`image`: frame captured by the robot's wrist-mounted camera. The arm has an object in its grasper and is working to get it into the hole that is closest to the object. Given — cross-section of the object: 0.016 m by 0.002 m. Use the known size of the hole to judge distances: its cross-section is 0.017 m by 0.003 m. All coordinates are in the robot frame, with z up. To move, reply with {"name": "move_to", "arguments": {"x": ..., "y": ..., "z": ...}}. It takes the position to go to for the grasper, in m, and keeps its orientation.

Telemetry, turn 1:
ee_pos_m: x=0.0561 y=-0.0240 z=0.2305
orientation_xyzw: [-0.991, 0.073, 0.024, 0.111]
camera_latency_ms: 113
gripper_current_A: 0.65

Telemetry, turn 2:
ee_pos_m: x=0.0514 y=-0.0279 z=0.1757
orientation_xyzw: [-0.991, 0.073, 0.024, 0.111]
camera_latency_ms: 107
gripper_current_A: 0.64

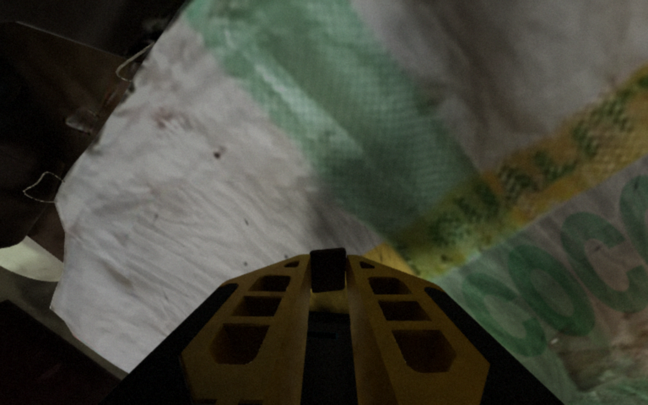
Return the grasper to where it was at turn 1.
{"name": "move_to", "arguments": {"x": 0.0561, "y": -0.0240, "z": 0.2305}}
